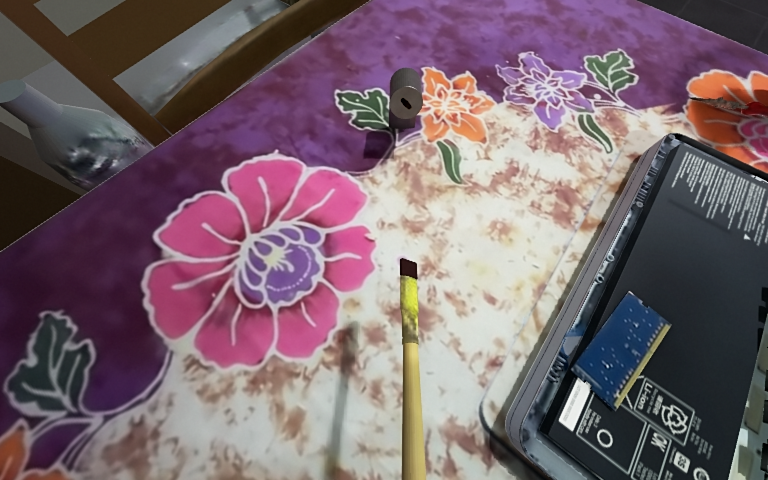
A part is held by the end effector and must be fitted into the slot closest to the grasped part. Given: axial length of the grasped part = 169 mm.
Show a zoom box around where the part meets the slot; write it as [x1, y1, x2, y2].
[220, 40, 560, 380]
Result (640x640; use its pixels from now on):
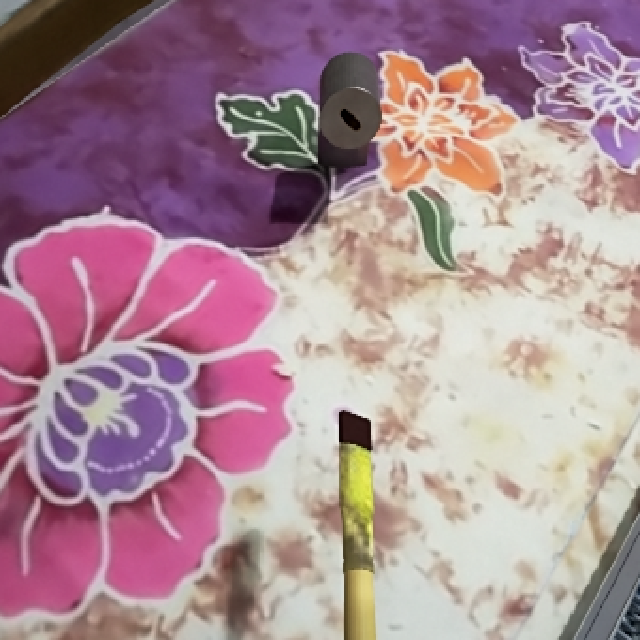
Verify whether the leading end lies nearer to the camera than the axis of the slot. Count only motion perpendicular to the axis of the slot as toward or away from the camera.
No
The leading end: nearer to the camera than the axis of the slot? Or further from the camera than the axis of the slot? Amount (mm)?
Further, 3.1 mm
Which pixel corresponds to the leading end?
(354, 415)
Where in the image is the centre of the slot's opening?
(350, 120)
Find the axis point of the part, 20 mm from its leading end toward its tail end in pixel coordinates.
(356, 485)
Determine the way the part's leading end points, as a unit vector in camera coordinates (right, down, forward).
[0.03, -0.83, 0.55]
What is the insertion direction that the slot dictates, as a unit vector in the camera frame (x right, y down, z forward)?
[0.02, -0.84, 0.55]
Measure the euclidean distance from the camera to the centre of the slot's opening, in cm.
23.7 cm
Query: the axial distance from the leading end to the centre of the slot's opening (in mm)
138.9 mm
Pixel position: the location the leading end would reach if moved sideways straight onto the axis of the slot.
(361, 409)
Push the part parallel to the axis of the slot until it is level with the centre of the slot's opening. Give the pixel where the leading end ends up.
(345, 127)
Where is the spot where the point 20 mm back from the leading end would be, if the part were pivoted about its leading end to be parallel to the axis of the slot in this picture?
(356, 485)
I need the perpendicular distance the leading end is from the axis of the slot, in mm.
3.7 mm
